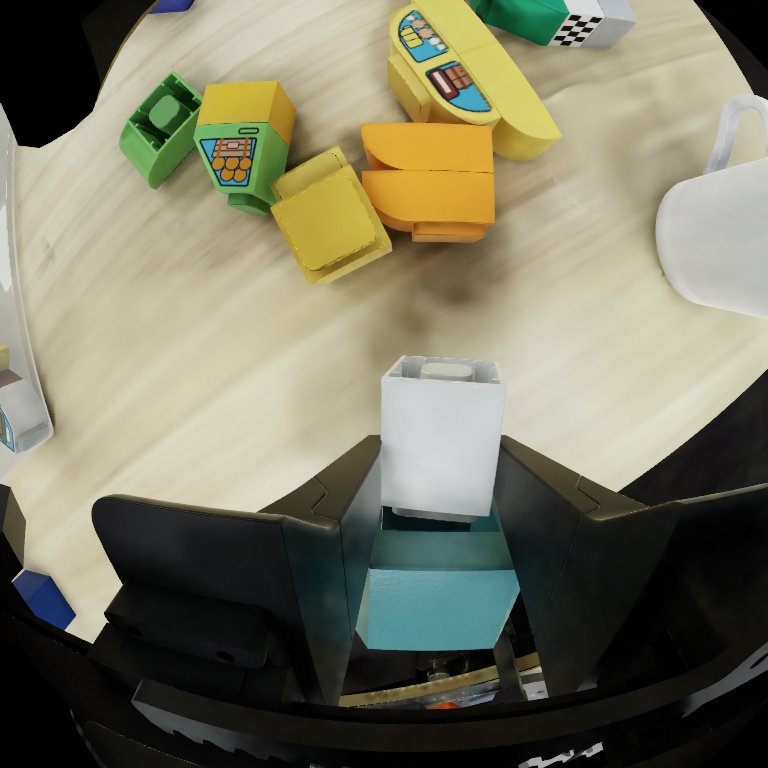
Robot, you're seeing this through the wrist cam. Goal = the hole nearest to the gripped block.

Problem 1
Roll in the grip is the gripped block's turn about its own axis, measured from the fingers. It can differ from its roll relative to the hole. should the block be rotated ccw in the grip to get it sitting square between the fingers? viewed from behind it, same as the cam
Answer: yes

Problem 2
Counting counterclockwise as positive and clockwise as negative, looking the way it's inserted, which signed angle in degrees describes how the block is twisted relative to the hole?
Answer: -10.7°

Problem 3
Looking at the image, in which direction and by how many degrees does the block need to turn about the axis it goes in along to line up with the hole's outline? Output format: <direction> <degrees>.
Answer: counterclockwise 10.7

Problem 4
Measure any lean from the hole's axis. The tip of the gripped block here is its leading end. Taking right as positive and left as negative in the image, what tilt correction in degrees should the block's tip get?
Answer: -1.6°

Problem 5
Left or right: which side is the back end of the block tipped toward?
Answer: Left
